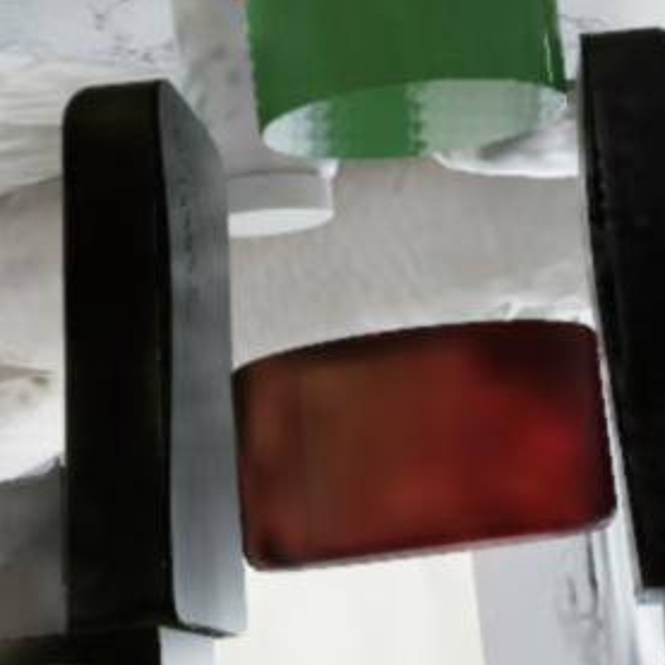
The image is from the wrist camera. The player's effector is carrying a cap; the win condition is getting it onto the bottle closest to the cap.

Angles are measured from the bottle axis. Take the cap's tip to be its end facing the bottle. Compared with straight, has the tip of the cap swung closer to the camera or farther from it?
farther
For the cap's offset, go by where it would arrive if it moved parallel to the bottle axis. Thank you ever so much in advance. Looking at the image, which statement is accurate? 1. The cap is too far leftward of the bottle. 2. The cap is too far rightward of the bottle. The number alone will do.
1
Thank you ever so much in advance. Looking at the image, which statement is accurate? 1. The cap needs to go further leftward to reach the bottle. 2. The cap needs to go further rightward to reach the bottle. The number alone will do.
2
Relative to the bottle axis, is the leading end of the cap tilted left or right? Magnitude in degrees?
0 degrees
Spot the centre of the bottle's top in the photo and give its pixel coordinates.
(415, 122)
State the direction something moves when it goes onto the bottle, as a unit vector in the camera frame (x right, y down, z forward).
[-0.12, -0.98, 0.18]
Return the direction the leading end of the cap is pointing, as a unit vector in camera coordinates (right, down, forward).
[-0.12, -0.97, 0.21]
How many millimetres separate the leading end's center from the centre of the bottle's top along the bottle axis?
16 mm
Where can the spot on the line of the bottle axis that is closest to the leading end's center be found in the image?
(442, 352)
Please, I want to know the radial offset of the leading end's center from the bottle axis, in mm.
2 mm
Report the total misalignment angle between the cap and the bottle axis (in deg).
2 degrees
